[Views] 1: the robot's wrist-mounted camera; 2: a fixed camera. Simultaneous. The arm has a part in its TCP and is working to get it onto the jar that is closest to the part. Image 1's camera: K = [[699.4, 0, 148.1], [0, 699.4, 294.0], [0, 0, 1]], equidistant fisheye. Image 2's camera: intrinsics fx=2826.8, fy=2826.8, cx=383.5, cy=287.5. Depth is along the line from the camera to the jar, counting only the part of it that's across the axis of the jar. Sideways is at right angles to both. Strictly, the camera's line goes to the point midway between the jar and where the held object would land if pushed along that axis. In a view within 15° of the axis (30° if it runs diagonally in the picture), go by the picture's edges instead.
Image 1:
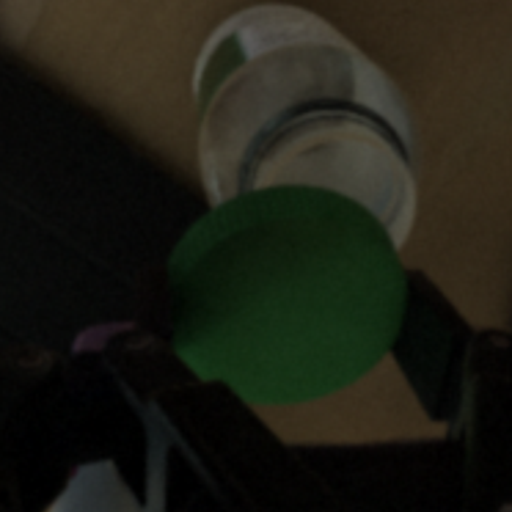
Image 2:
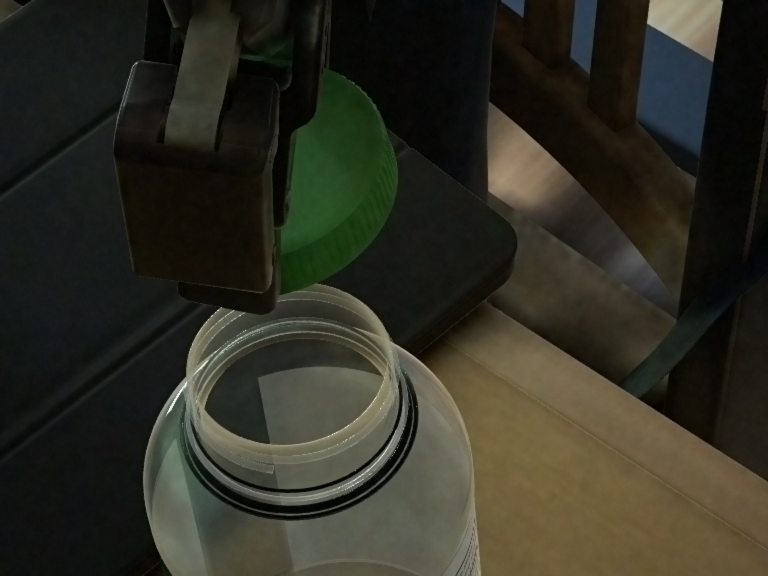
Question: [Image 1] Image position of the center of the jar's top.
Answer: (339, 213)
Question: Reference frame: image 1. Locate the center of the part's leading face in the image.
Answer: (282, 290)
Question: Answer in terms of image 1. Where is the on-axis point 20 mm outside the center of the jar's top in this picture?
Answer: (353, 244)
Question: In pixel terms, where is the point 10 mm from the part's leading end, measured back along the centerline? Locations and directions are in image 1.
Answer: (288, 316)
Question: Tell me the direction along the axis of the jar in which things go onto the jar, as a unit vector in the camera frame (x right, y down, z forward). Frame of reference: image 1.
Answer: [0.04, -0.52, 0.85]
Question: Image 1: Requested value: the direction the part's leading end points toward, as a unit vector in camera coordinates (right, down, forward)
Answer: [0.01, -0.61, 0.79]
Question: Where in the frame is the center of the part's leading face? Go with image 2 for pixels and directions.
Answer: (266, 190)
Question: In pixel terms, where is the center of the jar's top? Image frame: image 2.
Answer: (289, 363)
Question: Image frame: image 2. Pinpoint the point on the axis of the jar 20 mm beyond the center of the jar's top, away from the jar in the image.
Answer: (280, 310)
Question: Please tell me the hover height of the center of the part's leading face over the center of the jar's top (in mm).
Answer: 36.0 mm
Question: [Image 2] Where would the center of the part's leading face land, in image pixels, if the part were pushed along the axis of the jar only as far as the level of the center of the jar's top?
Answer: (283, 289)
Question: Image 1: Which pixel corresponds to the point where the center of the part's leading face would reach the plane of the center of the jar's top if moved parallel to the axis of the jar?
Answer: (267, 226)
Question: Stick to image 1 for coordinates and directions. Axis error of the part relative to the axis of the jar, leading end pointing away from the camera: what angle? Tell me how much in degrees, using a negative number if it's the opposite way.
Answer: -6
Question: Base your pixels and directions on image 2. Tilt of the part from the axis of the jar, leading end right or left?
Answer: Right
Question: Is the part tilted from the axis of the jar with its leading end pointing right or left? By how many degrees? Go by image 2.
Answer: Right, 6 degrees
